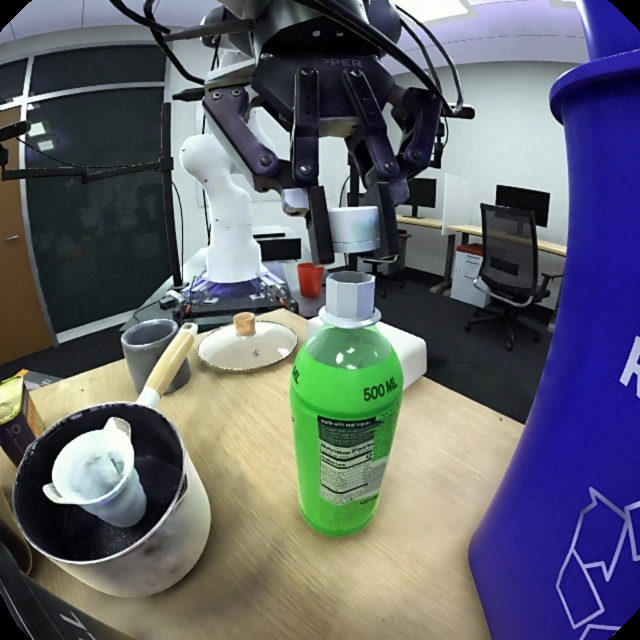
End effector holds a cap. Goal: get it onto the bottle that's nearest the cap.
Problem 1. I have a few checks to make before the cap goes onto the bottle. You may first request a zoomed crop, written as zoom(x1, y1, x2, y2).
zoom(300, 190, 420, 310)
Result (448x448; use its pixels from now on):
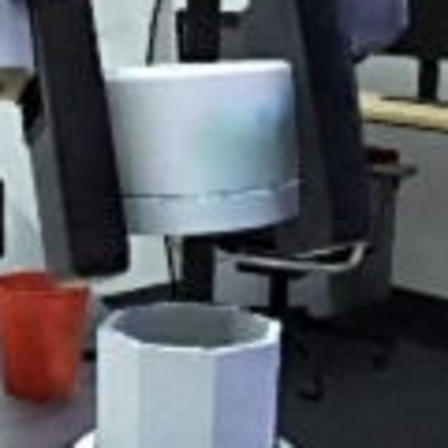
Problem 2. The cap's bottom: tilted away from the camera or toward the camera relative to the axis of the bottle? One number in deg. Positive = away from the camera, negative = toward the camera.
-1
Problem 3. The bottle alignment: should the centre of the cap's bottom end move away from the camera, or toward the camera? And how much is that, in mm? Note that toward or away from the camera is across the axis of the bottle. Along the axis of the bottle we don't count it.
Toward, 12.2 mm
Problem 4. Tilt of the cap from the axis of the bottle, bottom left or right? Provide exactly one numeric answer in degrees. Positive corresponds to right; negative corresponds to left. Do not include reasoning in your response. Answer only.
5
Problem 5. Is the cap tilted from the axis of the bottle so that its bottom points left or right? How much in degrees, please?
Right, 5 deg
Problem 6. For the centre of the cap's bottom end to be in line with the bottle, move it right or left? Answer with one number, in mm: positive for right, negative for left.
0.3
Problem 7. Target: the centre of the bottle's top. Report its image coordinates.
(191, 325)
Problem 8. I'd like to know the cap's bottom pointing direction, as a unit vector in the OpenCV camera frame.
[0.09, 0.92, 0.38]
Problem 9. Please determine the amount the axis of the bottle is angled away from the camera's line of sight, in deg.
74 deg
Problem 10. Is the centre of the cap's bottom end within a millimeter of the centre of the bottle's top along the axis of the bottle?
No
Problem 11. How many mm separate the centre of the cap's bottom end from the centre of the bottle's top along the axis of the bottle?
12.3 mm
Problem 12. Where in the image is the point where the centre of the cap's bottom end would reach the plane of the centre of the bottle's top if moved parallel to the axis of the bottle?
(189, 302)
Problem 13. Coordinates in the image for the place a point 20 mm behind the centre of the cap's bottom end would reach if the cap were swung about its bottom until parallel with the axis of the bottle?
(194, 72)
